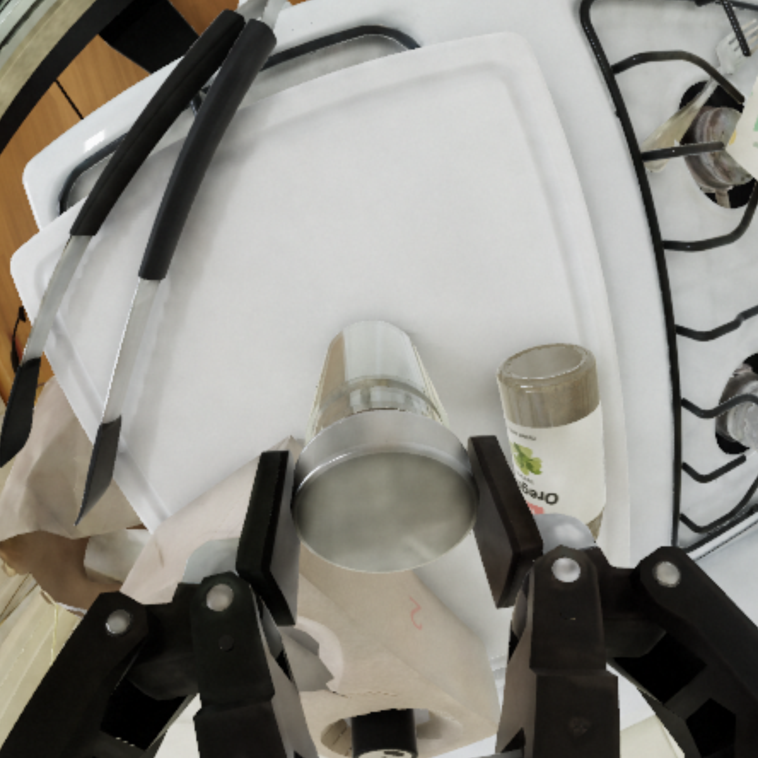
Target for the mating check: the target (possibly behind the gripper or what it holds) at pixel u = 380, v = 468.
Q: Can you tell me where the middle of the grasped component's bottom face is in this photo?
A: (382, 482)
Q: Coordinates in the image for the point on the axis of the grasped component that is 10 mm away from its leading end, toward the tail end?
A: (385, 511)
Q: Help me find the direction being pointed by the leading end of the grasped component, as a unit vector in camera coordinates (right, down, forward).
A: [-0.07, -0.54, 0.84]
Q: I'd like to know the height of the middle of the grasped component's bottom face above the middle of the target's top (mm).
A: 6.5 mm
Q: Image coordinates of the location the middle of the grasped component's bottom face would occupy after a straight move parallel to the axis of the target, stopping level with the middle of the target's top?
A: (381, 469)
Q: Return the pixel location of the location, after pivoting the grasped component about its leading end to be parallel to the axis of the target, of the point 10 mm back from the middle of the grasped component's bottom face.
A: (385, 505)
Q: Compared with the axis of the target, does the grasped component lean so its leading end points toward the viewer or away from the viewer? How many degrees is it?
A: Toward, 11 degrees
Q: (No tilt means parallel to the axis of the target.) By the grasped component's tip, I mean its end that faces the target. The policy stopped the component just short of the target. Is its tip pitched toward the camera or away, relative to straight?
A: Its tip is pitched toward the camera.
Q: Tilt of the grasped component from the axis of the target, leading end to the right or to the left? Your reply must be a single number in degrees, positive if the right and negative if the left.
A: 0
